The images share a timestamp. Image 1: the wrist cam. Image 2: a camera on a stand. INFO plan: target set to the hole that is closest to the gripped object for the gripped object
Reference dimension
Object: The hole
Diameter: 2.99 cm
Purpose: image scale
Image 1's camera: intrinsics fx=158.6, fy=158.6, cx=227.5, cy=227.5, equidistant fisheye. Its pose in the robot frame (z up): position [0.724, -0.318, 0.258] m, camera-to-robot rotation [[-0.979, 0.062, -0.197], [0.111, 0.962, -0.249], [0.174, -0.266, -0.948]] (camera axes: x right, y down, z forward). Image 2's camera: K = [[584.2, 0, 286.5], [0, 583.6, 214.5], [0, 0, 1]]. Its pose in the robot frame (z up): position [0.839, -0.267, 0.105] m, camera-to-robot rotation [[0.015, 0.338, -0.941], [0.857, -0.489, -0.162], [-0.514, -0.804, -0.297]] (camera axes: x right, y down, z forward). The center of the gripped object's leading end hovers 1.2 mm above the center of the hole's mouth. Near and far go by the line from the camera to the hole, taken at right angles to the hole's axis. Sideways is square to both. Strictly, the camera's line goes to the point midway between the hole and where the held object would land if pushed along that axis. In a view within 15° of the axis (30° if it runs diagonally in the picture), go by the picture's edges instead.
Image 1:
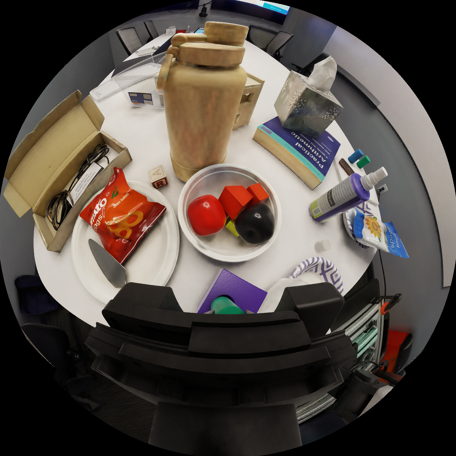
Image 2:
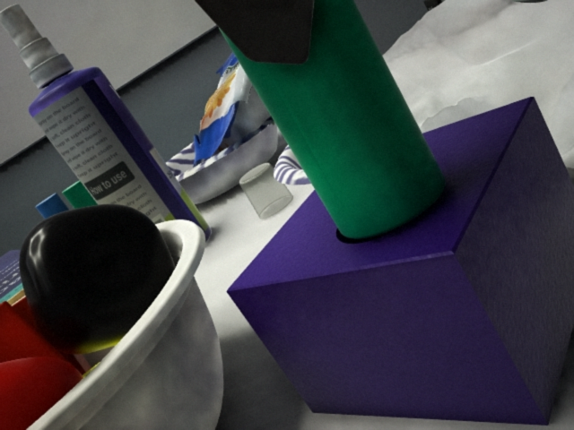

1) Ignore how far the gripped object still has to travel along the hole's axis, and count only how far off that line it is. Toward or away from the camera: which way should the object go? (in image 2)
Away from the camera
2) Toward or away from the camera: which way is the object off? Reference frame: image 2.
Toward the camera
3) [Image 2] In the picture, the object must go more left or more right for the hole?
More left
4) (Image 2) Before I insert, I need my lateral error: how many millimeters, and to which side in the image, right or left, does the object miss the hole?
1.4 mm, right
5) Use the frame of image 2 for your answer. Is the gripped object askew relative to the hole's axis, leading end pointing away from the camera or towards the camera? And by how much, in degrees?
towards, 1 degree
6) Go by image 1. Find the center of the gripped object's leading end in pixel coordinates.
x=221, y=307
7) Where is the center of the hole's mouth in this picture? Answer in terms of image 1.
x=224, y=305
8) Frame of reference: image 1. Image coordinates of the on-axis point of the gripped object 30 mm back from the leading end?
x=225, y=312
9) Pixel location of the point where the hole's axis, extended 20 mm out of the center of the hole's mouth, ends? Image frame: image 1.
x=226, y=308
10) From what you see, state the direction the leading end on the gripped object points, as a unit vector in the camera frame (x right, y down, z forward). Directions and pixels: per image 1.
[-0.18, 0.26, 0.95]
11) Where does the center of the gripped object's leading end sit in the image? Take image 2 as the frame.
x=391, y=205
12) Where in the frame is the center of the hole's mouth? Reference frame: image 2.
x=387, y=208
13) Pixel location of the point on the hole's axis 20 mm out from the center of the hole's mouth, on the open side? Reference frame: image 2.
x=349, y=142
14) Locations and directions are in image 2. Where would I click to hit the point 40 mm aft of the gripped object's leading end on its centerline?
x=313, y=64
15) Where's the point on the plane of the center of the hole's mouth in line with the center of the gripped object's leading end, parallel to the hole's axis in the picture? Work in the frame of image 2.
x=394, y=209
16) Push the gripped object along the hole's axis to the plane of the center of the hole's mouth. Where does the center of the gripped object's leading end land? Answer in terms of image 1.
x=221, y=306
